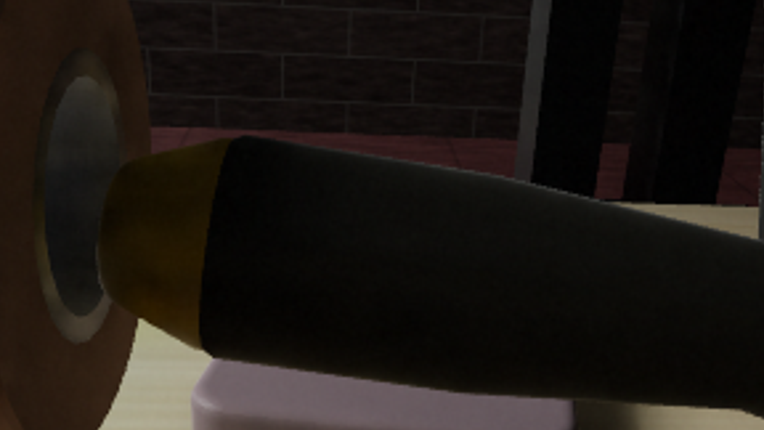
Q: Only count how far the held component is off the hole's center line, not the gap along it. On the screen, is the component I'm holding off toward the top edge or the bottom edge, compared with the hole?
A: bottom
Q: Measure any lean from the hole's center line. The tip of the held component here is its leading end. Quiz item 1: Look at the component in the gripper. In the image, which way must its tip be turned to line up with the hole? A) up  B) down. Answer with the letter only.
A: B
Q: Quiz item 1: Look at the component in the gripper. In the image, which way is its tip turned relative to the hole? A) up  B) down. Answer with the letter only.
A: A
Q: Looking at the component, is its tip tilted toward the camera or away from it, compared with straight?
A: toward
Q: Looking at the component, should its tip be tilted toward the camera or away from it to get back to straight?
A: away
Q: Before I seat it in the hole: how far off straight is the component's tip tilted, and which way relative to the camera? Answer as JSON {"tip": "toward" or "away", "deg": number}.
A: {"tip": "toward", "deg": 3.0}
